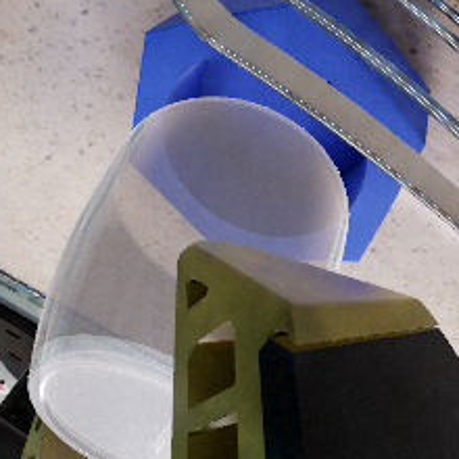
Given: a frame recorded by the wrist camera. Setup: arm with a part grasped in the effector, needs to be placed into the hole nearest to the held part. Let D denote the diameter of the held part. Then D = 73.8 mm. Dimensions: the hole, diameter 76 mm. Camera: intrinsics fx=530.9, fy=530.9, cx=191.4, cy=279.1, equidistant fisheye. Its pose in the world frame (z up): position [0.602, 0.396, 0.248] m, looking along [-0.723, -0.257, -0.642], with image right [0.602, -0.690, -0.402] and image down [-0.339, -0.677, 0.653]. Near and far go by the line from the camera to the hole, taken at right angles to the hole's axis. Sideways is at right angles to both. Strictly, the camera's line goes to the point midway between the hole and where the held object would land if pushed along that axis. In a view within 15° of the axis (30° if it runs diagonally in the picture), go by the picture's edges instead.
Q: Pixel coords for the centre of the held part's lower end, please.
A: (226, 208)

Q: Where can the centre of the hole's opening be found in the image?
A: (259, 151)

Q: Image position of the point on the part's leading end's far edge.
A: (181, 280)

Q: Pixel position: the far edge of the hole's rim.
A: (217, 217)

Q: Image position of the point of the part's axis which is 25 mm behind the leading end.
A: (204, 260)

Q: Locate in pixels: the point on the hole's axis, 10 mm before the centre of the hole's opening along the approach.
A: (250, 165)

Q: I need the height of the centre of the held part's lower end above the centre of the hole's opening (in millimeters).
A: 35.6

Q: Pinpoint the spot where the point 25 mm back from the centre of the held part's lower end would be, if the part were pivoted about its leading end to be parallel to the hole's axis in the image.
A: (193, 260)

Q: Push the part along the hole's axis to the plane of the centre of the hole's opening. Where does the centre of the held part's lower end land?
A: (262, 153)

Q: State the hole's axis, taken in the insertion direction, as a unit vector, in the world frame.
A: [0.00, 0.00, -1.00]

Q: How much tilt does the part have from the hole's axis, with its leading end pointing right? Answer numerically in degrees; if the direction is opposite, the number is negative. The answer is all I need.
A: -5.5

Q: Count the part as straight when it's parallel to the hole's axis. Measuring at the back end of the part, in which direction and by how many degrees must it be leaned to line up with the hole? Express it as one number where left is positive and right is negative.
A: +5.5°

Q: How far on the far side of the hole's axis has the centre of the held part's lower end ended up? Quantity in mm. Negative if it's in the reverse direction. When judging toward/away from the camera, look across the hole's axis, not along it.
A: +0.1

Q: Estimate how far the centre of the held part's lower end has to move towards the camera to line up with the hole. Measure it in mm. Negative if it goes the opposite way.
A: +0.1

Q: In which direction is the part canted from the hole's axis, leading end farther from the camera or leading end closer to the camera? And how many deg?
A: 4.7° farther

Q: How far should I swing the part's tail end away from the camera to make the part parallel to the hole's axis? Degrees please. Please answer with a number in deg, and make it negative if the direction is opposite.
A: +4.7

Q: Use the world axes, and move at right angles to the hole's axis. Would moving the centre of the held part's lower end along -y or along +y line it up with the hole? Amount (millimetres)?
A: 1.0 mm +y

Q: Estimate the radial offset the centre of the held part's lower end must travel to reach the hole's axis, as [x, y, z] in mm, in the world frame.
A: [-0.2, 1.0, 0.0]

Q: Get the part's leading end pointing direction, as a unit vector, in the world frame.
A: [-0.11, 0.07, -0.99]
